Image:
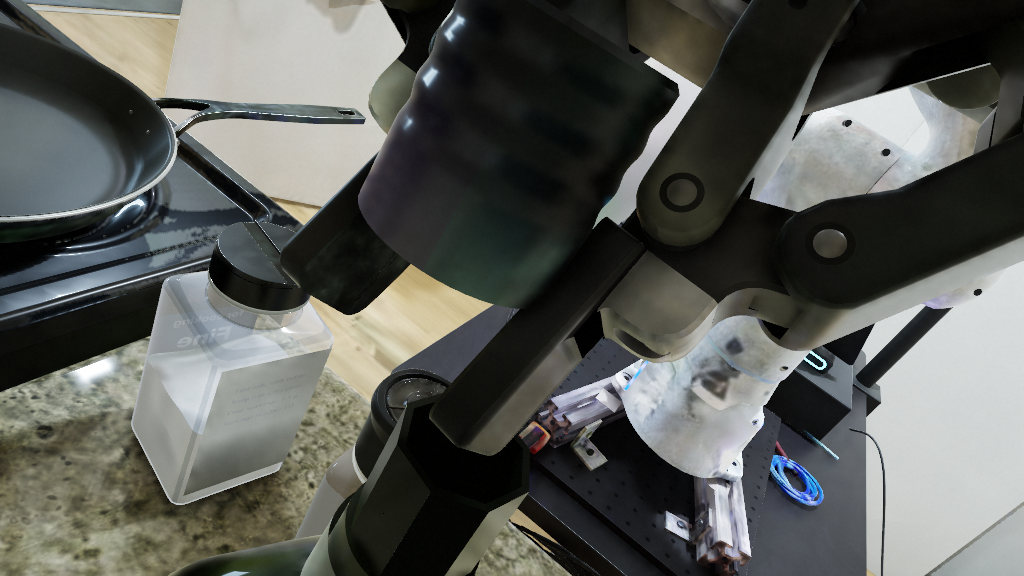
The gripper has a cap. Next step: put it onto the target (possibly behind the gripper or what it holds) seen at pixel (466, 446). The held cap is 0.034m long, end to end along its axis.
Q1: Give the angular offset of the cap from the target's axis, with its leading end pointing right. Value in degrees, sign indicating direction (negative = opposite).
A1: -3
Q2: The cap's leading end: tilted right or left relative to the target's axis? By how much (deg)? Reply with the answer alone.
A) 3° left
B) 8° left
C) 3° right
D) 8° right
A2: A
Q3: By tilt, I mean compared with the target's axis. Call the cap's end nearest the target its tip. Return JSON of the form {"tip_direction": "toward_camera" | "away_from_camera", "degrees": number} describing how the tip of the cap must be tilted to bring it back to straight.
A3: {"tip_direction": "away_from_camera", "degrees": 8}
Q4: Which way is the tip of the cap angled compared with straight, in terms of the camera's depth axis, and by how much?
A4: Toward the camera, 8°
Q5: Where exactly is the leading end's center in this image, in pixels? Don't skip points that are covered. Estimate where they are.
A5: (457, 242)
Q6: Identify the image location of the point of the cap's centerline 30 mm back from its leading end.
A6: (565, 53)
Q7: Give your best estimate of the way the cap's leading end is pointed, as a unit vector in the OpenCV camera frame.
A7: [-0.49, 0.79, 0.37]
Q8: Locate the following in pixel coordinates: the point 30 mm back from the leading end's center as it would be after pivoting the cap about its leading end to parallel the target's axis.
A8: (552, 49)
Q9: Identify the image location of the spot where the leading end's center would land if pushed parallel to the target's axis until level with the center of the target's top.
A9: (378, 402)
